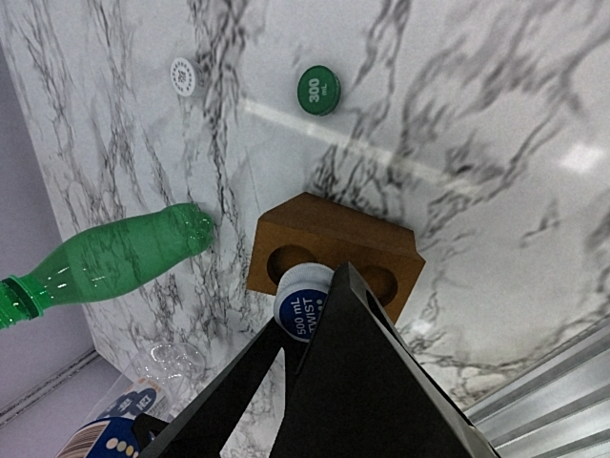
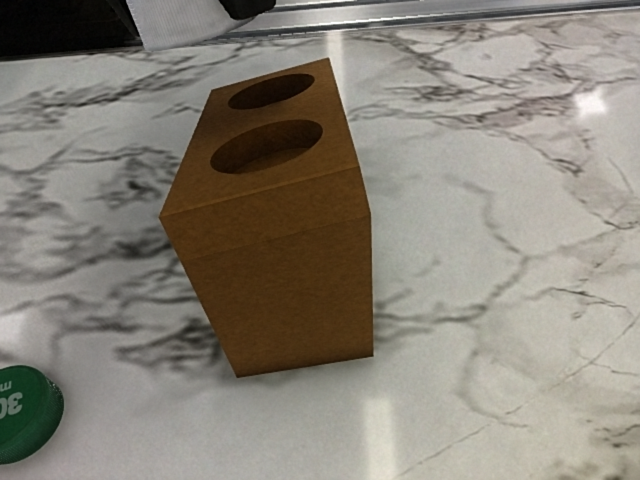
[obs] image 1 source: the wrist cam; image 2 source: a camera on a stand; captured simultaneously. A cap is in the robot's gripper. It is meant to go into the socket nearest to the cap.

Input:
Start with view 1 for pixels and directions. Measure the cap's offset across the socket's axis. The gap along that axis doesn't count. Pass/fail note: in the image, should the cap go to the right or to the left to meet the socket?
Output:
To the left
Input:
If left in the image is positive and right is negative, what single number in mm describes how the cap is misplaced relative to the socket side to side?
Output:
-11.6 mm
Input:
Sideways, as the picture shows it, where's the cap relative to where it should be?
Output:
Too far right
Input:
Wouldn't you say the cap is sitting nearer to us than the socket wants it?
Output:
Yes
